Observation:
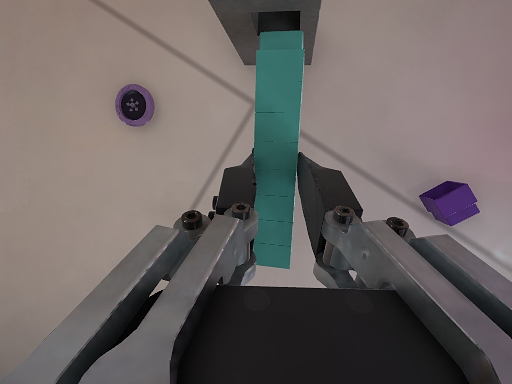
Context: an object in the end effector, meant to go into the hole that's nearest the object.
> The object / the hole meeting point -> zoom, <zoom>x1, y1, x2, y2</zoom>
<zoom>230, 0, 480, 250</zoom>
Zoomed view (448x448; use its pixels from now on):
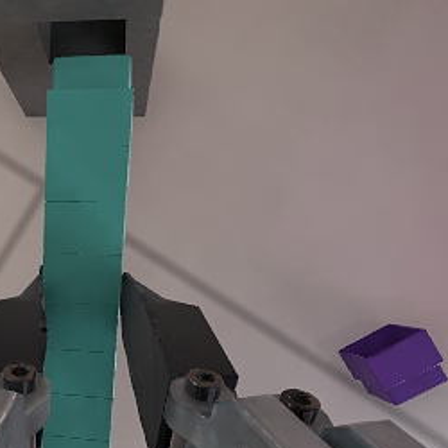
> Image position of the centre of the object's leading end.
(94, 69)
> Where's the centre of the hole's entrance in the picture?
(83, 43)
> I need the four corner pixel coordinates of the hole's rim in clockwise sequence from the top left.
(35, 22), (126, 18), (125, 62), (49, 64)
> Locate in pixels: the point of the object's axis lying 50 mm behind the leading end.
(85, 265)
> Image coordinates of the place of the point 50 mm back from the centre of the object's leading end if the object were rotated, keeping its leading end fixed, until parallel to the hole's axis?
(82, 265)
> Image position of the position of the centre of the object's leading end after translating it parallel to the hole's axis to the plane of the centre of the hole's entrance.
(97, 26)
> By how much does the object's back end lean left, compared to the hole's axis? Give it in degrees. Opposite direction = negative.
-0.8
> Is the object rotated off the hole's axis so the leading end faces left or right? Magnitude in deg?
left, 0.8 degrees
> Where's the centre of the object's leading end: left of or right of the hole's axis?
right
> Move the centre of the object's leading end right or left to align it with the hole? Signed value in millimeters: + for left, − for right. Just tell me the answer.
3.3
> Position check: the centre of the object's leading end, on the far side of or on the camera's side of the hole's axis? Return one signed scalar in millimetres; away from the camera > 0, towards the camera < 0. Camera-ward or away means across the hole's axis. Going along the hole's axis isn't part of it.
-8.9
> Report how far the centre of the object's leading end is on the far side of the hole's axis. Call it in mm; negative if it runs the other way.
-8.9
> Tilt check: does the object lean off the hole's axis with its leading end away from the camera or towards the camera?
towards
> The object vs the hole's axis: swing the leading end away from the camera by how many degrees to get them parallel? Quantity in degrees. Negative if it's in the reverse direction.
5.4
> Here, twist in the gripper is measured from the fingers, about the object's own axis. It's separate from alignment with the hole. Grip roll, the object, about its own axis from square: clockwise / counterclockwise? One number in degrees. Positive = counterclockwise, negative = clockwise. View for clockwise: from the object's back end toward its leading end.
10.5
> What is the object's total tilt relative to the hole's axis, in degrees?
5.5 degrees
